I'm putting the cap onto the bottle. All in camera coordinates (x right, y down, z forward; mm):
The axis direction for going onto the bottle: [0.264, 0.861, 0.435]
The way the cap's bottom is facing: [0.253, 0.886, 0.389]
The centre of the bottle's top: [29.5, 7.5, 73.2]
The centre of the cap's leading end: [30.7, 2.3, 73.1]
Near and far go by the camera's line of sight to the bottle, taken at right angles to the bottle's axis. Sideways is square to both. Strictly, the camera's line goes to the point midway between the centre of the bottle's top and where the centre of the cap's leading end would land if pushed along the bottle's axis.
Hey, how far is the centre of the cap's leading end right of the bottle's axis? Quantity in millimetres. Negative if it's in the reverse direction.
1.6

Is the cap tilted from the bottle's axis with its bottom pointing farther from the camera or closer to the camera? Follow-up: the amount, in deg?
closer, 3°

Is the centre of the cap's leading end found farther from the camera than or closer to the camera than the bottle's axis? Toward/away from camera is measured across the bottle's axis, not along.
farther
